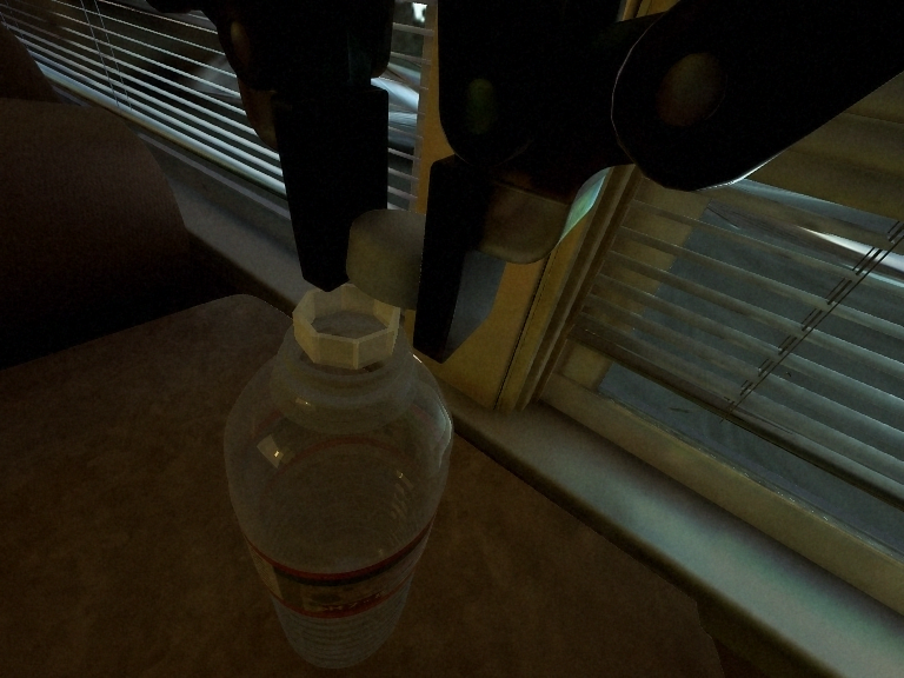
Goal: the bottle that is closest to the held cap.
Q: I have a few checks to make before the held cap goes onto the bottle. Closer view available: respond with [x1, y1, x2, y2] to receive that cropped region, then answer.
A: [180, 100, 550, 470]
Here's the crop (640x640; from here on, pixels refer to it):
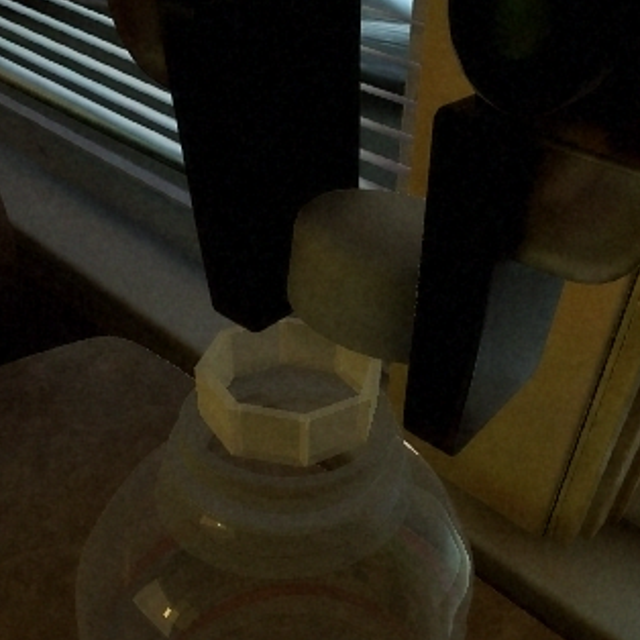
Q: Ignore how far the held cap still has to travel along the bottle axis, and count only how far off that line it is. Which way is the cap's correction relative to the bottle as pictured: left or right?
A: Left
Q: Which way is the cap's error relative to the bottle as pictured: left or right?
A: Right
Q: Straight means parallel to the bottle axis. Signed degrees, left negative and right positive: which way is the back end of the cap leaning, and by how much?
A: +3.9°
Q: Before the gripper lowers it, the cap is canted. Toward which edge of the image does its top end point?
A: Right
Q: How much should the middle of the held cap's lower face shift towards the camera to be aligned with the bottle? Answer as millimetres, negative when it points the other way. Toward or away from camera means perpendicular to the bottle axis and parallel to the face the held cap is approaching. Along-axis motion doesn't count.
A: 6.4
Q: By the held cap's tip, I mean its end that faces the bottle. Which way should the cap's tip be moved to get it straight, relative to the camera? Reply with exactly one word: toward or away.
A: away
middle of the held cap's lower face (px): (396, 306)
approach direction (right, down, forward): [-0.18, 0.77, 0.62]
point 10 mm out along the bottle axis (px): (293, 293)
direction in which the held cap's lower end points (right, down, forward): [-0.25, 0.78, 0.58]
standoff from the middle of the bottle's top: 6.1 mm
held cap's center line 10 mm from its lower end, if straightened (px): (405, 235)
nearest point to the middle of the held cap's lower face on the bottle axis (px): (293, 322)
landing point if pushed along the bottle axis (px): (392, 344)
